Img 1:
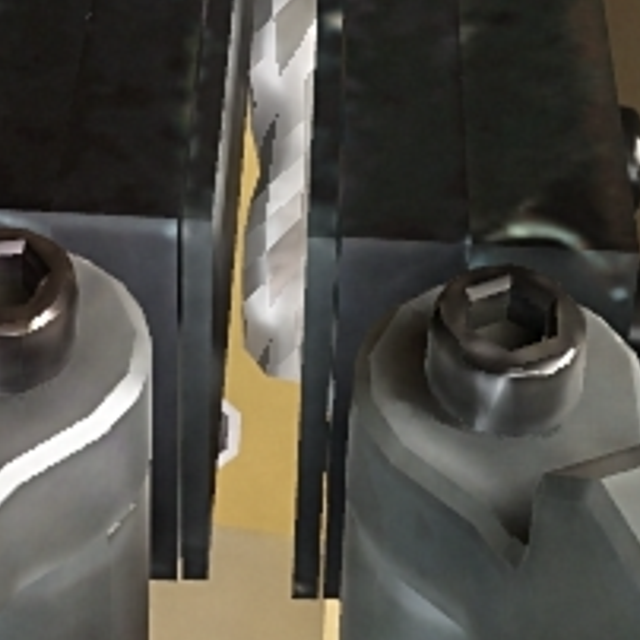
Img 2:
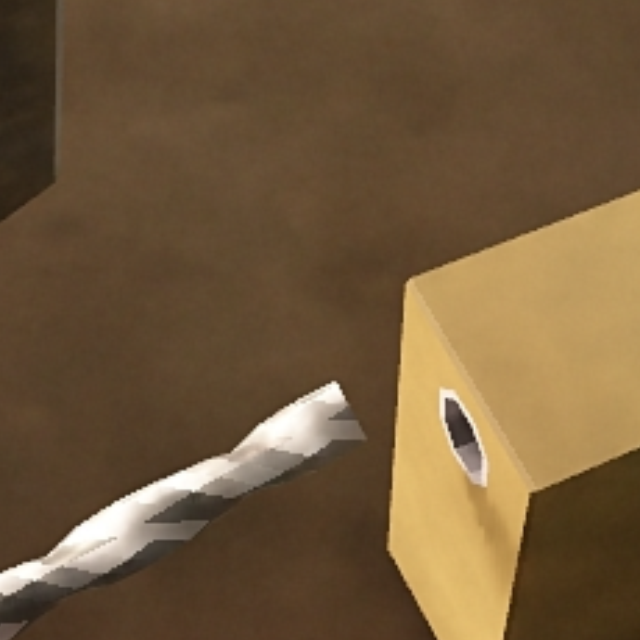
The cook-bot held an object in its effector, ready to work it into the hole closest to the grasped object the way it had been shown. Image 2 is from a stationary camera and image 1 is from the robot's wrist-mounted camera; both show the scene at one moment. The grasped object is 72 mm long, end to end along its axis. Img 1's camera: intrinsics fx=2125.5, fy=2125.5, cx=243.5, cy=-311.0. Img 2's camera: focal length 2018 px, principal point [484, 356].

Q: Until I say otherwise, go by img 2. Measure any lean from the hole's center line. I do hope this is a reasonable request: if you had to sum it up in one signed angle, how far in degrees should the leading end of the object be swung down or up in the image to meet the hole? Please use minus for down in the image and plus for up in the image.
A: -7°
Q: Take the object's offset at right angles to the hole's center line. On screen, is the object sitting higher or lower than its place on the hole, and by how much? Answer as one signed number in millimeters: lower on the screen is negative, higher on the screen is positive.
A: +5 mm
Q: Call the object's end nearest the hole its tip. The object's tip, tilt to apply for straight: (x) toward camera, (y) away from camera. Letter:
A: y
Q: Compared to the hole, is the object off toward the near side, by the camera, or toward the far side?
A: Toward the far side, 4 mm.
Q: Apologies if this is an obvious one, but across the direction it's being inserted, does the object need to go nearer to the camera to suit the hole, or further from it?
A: nearer
